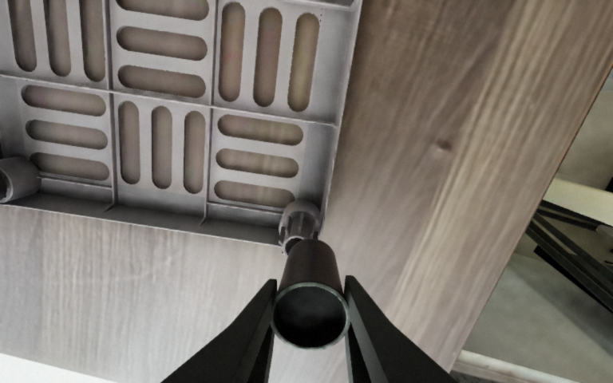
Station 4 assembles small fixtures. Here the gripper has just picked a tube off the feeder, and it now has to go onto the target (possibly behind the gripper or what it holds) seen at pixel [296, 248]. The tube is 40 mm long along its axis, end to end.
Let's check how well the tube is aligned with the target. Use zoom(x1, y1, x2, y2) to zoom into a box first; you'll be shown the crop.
zoom(250, 200, 380, 330)
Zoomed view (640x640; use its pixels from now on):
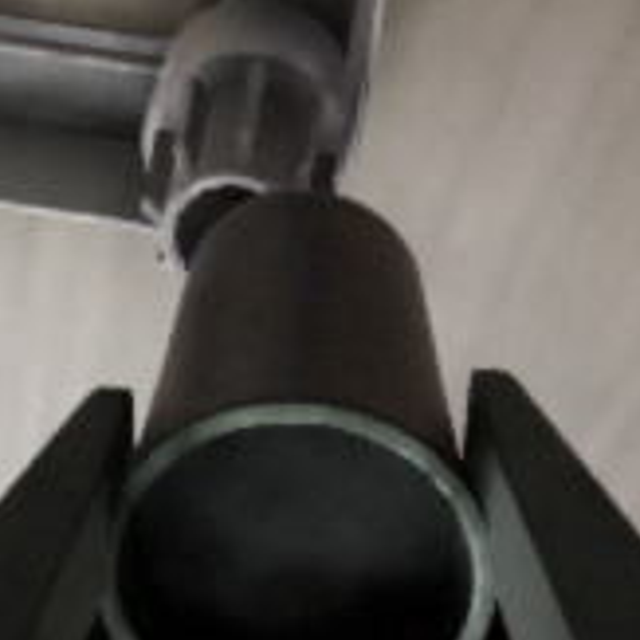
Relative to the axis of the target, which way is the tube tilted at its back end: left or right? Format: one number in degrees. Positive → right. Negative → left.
0
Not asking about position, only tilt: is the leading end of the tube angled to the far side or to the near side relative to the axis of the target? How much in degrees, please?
0°
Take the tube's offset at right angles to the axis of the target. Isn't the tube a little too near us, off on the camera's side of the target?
No
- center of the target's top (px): (230, 237)
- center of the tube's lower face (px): (304, 290)
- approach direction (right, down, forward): [0.04, -0.27, 0.96]
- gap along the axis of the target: 4.8 mm
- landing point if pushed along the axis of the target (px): (305, 266)
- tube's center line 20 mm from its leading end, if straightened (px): (298, 412)
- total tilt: 1°
